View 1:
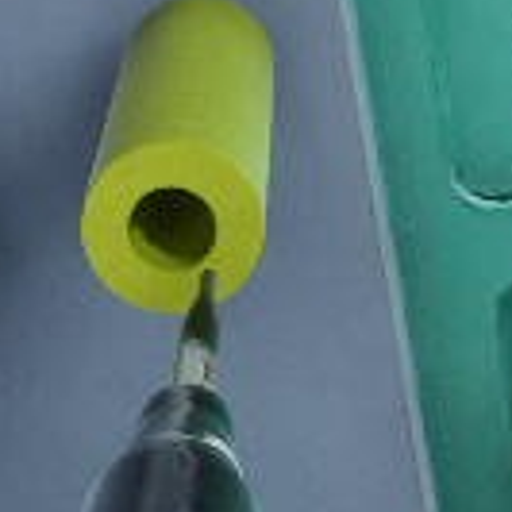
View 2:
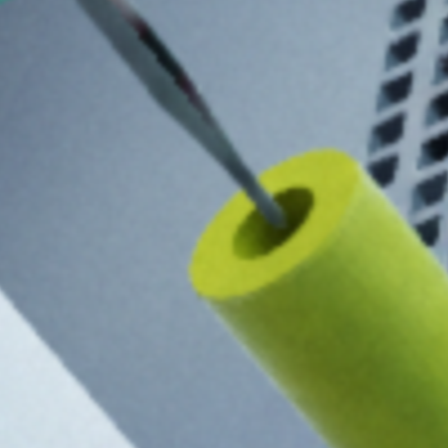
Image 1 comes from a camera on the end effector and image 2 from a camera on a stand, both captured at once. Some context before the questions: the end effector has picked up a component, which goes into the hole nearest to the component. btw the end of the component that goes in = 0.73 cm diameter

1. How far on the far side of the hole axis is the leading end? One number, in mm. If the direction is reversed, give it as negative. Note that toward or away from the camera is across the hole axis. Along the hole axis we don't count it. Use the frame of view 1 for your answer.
+2.9

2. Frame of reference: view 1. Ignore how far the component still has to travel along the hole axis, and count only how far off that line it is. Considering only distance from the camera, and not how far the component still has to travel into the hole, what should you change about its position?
Move it closer to the camera

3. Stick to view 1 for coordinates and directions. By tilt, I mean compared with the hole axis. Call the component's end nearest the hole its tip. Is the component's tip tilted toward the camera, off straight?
No.

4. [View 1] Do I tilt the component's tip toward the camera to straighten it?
Yes.

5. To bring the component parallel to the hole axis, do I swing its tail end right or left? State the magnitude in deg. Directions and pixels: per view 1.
1° right
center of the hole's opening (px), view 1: [172, 229]
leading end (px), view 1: [209, 271]
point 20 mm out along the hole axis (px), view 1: [157, 314]
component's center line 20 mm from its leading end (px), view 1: [197, 353]
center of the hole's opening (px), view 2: [272, 222]
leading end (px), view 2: [284, 227]
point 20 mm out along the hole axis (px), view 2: [125, 45]
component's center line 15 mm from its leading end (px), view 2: [174, 89]
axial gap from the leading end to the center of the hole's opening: 1.5 mm
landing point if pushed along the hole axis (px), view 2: [295, 240]
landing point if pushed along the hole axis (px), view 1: [210, 265]

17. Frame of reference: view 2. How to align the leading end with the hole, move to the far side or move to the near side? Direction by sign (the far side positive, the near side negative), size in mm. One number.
+4.8
